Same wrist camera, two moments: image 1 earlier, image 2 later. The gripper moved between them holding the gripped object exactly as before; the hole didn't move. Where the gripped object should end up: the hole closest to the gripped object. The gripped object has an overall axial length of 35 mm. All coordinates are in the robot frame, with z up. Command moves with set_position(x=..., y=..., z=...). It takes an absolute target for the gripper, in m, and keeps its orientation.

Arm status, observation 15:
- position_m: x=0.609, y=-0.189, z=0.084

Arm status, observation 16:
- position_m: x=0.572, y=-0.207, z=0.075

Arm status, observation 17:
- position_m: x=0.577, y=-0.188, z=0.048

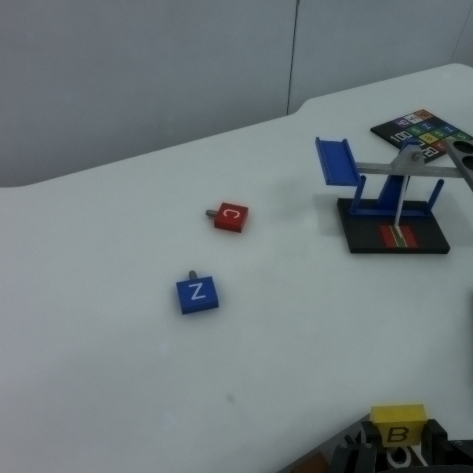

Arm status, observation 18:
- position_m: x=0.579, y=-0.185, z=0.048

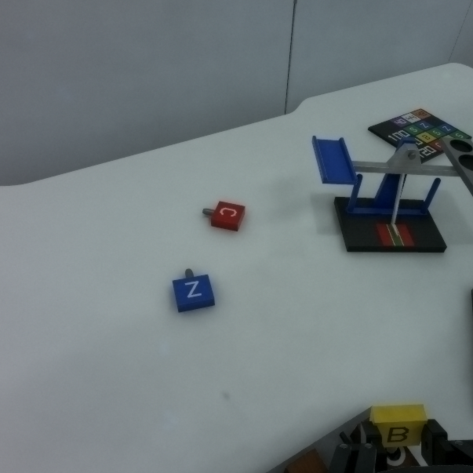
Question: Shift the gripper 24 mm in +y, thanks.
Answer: set_position(x=0.579, y=-0.161, z=0.048)

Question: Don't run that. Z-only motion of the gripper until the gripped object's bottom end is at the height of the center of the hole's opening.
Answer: set_position(x=0.579, y=-0.185, z=0.046)
